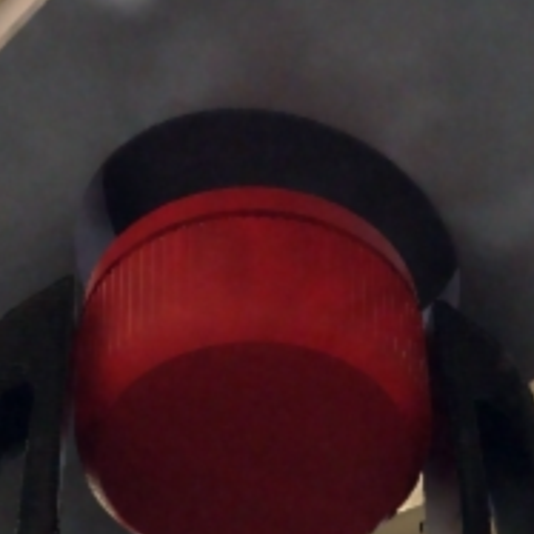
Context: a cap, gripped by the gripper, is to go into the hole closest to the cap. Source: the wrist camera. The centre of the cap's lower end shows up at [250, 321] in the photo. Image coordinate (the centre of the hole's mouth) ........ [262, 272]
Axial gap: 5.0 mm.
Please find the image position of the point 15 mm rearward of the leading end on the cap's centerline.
[253, 442]
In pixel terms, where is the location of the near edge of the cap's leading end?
[287, 188]
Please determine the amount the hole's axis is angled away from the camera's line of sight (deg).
40°
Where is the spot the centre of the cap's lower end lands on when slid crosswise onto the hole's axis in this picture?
[253, 306]
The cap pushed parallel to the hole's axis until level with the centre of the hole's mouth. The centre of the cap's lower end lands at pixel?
[260, 286]
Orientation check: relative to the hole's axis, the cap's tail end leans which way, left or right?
right
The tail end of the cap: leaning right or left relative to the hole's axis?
right
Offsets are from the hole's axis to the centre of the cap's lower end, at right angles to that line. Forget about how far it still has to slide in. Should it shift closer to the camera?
Yes
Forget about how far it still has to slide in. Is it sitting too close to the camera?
No
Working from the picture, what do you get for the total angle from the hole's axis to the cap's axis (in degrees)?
12°
